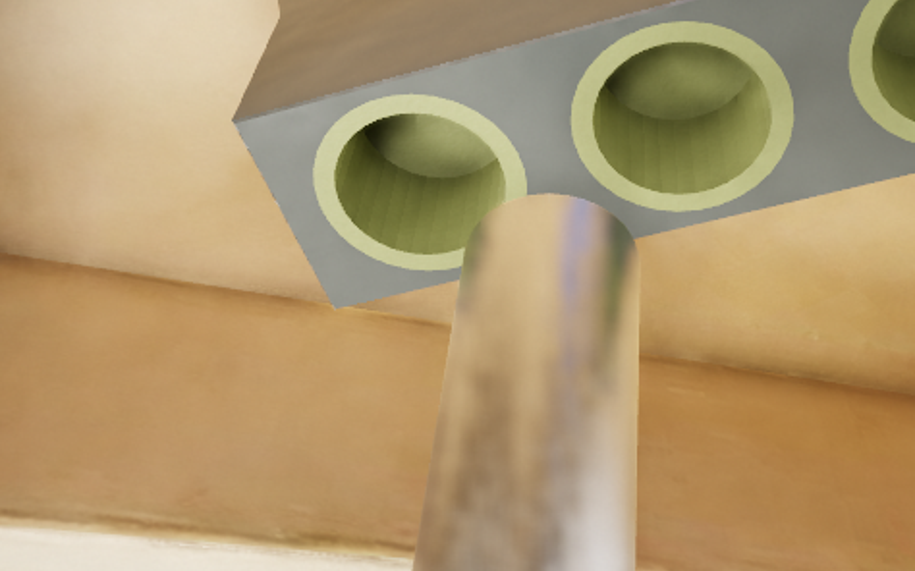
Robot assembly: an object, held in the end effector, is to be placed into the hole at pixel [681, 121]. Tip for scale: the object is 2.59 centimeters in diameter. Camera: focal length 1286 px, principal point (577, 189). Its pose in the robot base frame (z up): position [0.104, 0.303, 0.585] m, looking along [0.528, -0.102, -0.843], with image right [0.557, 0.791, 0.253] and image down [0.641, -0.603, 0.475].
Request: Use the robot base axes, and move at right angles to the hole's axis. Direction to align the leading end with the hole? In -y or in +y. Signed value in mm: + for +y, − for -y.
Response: 18.3

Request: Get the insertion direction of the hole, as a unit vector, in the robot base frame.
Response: [0.08, 0.28, -0.96]

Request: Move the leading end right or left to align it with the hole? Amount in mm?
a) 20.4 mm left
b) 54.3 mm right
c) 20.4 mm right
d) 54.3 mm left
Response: c

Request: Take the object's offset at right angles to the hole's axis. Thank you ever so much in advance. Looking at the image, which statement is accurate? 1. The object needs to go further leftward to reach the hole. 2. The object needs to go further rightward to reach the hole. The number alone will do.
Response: 2

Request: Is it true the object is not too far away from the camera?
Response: No

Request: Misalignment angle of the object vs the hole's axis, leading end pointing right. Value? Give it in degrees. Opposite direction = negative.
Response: 2

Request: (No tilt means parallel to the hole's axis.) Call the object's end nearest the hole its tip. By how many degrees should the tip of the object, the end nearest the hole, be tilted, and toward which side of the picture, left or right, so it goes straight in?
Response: 2° to the left

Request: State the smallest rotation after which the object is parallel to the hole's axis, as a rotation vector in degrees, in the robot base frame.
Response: [-5, -4, -2]

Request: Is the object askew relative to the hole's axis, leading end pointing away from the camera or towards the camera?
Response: towards

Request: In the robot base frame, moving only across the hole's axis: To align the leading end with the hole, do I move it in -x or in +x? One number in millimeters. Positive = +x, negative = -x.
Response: 7.6
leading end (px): (552, 253)
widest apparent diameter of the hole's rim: 180 px
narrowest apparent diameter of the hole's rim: 151 px
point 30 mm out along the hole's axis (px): (690, 228)
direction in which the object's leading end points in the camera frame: [0.05, -0.66, 0.75]
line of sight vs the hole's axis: 32 degrees
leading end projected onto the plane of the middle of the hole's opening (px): (560, 141)
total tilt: 7 degrees
